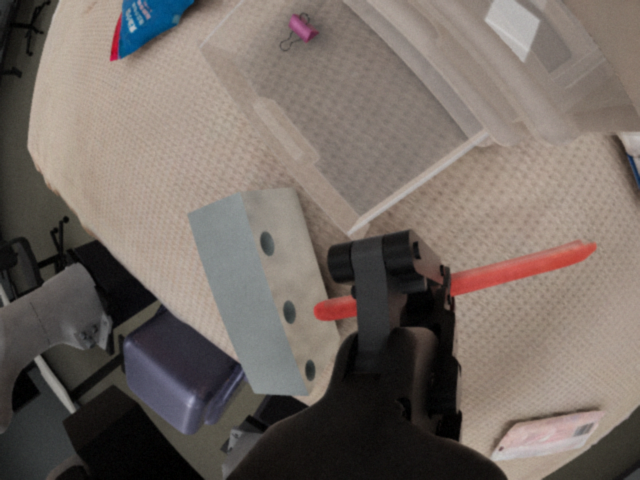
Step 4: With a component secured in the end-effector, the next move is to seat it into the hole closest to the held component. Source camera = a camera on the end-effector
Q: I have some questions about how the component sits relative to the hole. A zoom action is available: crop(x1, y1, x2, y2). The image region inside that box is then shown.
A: crop(270, 250, 370, 350)
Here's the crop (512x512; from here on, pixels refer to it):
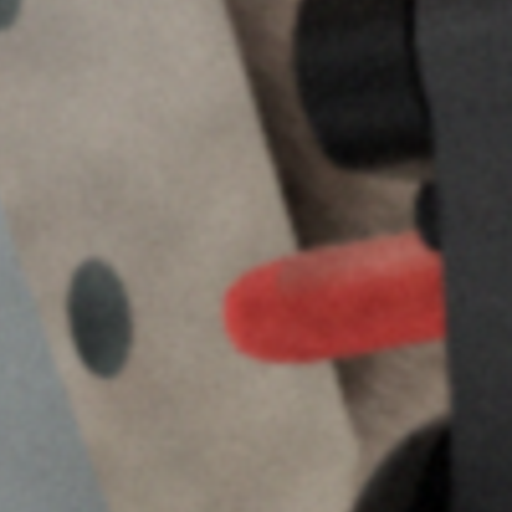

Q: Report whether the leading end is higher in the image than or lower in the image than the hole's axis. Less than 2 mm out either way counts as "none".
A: lower

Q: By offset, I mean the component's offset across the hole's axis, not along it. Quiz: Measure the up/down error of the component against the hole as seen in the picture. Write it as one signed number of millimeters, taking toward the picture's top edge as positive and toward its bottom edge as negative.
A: -2.5 mm

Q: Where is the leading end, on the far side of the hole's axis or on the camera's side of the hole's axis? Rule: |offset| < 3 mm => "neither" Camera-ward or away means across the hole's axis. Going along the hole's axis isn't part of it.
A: neither

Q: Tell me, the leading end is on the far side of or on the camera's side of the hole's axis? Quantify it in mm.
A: 1.5 mm to the far side

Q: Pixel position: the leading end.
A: (237, 319)

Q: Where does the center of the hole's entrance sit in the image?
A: (101, 318)

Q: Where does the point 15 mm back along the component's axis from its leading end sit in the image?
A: (340, 303)

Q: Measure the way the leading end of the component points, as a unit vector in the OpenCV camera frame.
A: [-0.91, 0.23, 0.35]

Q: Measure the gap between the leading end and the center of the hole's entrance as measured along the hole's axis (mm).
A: 20.2

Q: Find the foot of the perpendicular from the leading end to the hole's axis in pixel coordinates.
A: (229, 301)

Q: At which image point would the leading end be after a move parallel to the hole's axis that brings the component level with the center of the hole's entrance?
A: (108, 335)
